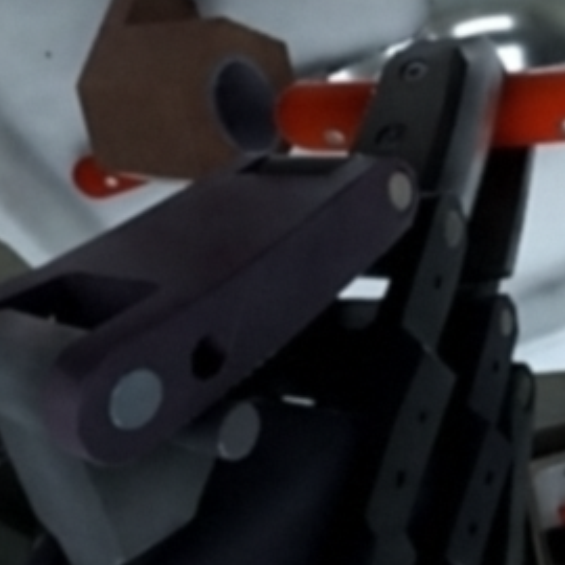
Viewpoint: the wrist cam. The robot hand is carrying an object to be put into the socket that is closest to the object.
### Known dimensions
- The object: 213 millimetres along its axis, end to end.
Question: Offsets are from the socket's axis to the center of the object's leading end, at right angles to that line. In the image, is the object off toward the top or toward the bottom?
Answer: Bottom

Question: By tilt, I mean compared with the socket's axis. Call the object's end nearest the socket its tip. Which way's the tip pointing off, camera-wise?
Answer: Toward the camera.

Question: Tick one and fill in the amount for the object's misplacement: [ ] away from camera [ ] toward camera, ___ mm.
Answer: Away from camera, 8.6 mm
